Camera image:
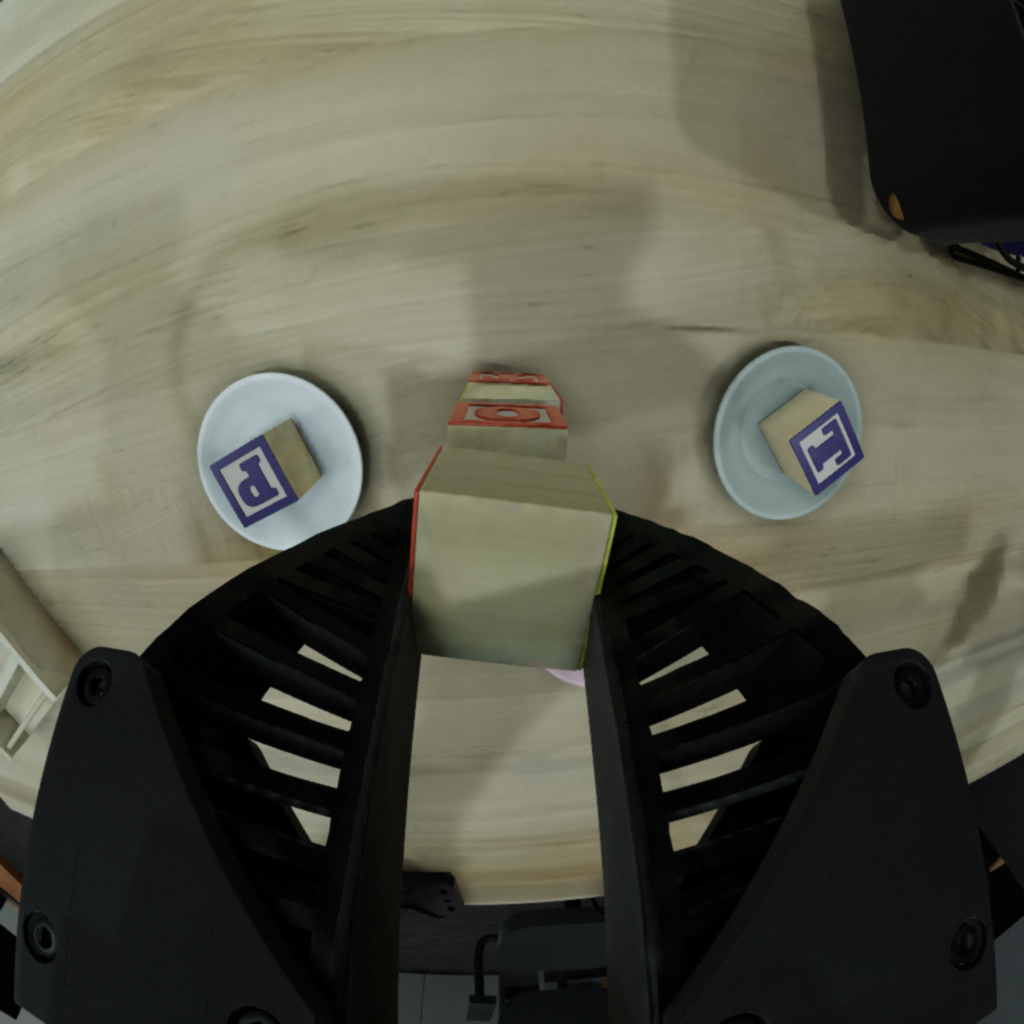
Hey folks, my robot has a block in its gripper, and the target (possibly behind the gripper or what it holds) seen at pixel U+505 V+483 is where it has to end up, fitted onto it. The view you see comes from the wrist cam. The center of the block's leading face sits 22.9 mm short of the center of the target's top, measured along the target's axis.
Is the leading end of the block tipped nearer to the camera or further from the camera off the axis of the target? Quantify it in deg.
2° further

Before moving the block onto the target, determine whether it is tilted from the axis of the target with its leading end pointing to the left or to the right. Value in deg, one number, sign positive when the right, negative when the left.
1

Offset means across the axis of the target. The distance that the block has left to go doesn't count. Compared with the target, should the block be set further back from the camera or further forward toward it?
Further forward

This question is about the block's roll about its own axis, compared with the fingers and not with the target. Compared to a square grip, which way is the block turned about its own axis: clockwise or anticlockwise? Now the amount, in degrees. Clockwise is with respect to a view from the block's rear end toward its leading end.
7° clockwise

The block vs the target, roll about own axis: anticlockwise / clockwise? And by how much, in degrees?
5° clockwise

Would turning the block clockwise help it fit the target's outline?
No.
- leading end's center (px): [506, 522]
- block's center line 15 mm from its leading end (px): [505, 552]
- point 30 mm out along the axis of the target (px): [506, 533]
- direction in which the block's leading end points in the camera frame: [0.00, -0.35, 0.94]
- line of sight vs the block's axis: 21°
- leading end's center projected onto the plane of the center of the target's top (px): [505, 485]
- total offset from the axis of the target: 0.6 mm
